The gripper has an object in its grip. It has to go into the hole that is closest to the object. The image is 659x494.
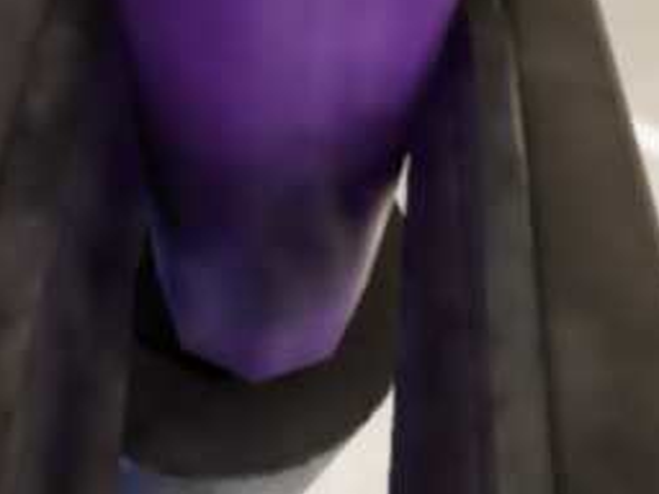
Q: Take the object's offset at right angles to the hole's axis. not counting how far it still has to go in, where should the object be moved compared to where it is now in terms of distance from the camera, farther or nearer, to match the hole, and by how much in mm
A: farther, 1 mm

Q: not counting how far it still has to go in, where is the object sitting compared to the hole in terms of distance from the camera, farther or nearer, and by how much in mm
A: nearer, 1 mm

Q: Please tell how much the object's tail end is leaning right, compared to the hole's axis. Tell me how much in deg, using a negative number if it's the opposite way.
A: -5

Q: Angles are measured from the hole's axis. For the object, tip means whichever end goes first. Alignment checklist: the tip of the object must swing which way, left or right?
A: left

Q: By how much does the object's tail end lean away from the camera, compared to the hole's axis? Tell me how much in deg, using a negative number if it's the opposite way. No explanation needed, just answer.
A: -4

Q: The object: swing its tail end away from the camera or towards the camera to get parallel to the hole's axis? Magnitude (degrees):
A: 4 degrees away

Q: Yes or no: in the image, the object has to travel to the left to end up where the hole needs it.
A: Yes

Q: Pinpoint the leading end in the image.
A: (261, 281)

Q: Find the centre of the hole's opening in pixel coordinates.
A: (222, 272)

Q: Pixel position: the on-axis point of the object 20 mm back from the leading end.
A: (268, 185)

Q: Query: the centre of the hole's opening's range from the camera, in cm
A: 10.2 cm

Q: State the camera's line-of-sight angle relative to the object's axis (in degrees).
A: 17

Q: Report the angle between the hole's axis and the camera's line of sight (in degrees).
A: 20

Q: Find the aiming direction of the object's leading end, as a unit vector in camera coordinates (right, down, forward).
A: [-0.08, 0.38, 0.92]

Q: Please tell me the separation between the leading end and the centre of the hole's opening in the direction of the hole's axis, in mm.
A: 4

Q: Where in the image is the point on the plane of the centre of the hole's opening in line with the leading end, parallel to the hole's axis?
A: (254, 299)
